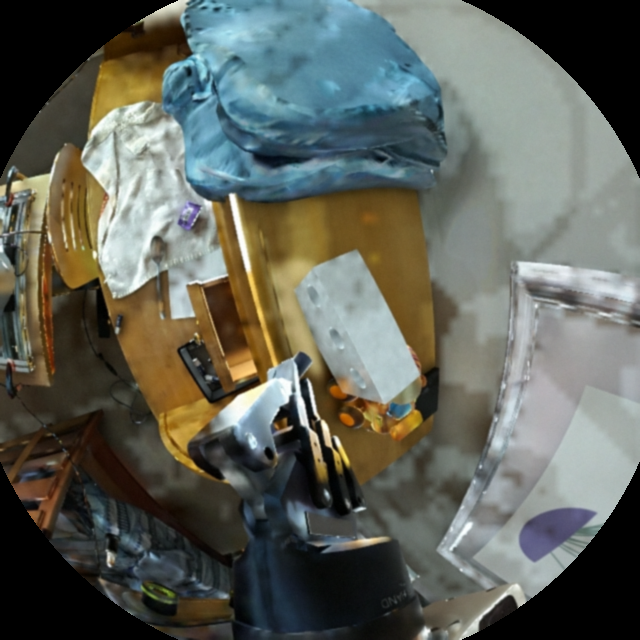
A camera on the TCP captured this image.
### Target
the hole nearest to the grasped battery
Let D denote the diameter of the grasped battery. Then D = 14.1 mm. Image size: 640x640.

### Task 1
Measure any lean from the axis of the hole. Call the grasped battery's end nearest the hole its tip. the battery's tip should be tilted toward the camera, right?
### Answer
yes
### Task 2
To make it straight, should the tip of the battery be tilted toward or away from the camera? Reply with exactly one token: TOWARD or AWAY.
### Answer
TOWARD
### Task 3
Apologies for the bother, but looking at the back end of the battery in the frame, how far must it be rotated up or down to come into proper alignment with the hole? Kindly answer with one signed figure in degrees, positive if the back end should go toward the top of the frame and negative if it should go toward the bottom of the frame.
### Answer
+20°
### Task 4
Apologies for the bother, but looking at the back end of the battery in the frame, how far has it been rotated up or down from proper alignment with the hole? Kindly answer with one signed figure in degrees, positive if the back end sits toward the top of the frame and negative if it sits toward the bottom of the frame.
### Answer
-20°
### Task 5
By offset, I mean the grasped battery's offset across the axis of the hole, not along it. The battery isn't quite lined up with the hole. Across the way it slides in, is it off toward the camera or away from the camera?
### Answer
away
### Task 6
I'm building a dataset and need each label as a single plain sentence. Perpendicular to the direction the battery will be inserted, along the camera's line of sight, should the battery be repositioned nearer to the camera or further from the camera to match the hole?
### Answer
It should be repositioned nearer to the camera.
